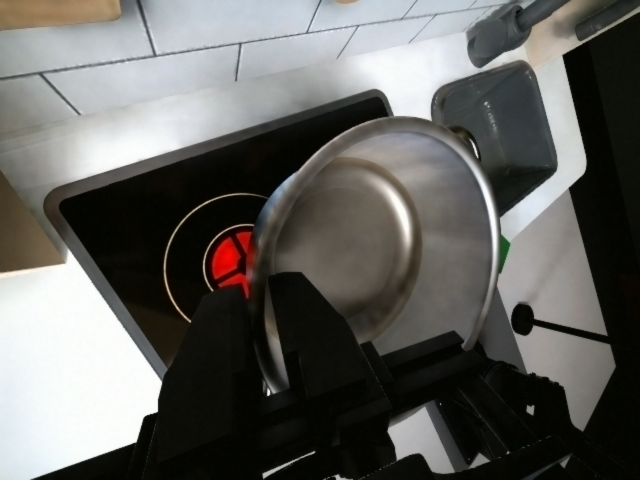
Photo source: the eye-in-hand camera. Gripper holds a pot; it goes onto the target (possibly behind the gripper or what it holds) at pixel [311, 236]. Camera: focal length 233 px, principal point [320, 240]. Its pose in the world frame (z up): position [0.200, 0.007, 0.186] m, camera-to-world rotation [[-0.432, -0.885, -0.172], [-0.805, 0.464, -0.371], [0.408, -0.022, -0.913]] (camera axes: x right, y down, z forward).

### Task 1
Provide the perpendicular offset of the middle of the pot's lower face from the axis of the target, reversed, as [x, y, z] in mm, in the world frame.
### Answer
[9.9, -12.7, 0.0]

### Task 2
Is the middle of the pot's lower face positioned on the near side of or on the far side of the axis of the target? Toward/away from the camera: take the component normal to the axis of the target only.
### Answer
Near side

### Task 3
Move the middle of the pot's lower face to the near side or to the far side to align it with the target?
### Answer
Far side

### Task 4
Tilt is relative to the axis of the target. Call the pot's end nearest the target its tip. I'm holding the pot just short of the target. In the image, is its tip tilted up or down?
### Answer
Up

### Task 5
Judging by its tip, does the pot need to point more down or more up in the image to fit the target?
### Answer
down

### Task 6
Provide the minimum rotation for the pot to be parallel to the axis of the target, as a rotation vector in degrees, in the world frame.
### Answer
[3, 9, 0]

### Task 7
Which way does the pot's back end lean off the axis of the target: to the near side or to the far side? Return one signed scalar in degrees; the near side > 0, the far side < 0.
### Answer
-2.0

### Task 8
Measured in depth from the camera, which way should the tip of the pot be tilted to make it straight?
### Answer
Away from the camera

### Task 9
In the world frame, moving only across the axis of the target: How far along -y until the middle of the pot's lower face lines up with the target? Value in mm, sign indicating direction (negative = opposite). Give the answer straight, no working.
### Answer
12.7

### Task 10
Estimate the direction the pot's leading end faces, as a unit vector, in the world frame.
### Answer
[0.16, -0.04, -0.99]

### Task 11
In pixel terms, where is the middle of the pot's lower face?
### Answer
[340, 257]

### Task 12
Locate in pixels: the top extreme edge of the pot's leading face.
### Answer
[347, 173]

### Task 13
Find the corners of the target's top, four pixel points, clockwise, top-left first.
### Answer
[52, 202], [380, 94], [442, 253], [213, 436]

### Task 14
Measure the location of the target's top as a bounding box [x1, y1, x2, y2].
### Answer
[52, 94, 442, 436]

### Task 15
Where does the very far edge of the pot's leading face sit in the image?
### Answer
[401, 255]

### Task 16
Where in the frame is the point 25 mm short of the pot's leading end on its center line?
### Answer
[366, 268]

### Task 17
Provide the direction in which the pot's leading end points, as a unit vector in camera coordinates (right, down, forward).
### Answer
[-0.43, -0.14, 0.89]

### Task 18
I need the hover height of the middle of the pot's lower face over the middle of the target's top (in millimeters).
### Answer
62.1 mm

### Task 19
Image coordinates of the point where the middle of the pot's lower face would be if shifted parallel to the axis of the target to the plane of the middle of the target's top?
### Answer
[304, 254]
